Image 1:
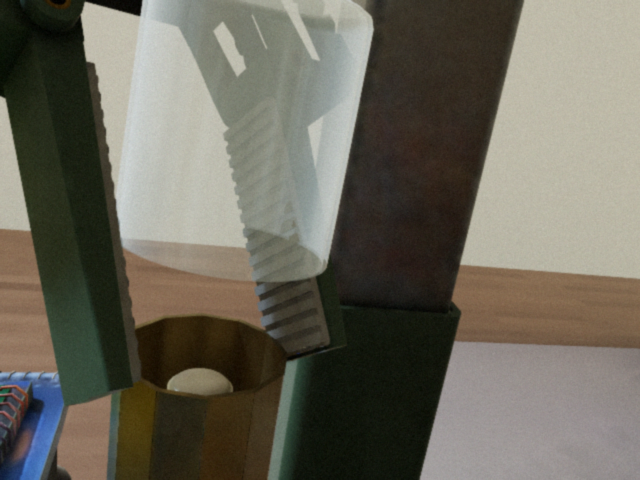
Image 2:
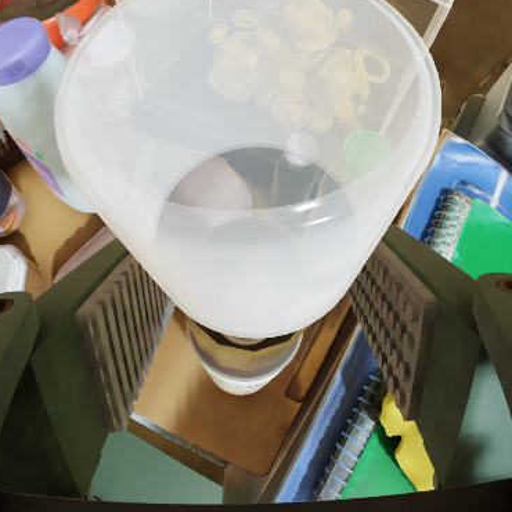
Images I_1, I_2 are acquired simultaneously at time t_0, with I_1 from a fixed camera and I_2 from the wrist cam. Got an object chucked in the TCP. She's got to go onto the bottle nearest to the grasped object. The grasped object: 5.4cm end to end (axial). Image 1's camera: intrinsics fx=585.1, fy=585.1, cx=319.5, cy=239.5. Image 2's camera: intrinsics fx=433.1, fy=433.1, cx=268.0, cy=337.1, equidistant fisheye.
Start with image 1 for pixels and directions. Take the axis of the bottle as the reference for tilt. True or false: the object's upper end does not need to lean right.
true
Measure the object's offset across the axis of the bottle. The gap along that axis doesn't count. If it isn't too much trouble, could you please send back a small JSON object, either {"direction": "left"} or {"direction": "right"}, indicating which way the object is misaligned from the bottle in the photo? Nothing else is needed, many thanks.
{"direction": "right"}
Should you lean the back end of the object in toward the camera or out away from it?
toward
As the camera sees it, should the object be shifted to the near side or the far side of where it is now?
the far side
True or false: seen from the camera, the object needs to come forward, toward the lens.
False
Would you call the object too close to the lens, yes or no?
Yes
